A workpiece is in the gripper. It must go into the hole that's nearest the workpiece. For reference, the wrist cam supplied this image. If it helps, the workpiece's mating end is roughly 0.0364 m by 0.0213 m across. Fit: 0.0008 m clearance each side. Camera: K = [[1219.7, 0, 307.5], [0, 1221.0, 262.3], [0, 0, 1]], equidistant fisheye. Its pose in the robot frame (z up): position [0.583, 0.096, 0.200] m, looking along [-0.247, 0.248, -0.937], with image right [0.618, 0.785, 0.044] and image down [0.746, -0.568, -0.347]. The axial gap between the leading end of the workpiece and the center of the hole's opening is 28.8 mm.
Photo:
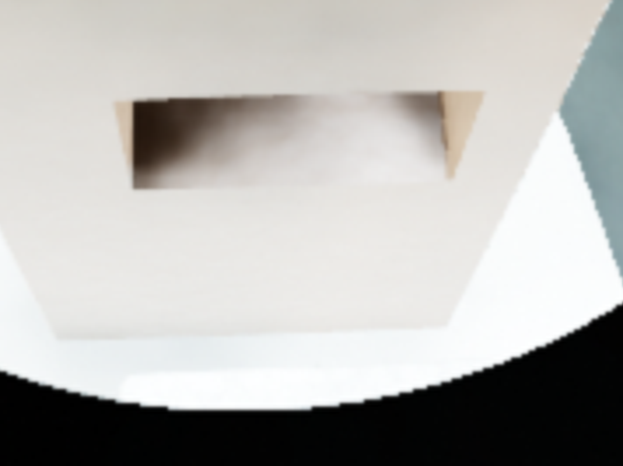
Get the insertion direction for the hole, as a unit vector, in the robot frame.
[-0.82, 0.58, 0.00]
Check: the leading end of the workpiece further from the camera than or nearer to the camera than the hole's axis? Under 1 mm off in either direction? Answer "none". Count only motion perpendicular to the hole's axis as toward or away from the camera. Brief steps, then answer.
Leading end at x=314, y=392, hole at x=296, y=143
Gap along the axis ≈ 28.8 mm
Pushed straight in, it lands at x=300, y=129
Its miss has a component of 13.8 px nearer to the camera
Scale that way ≈ 4.07 px/mm
Offset = 13.8 / 4.07 = 3.4 mm
So: nearer
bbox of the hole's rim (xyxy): [112, 90, 486, 191]
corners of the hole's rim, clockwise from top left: x=112, y=100, x=486, y=90, x=452, y=181, x=131, y=191
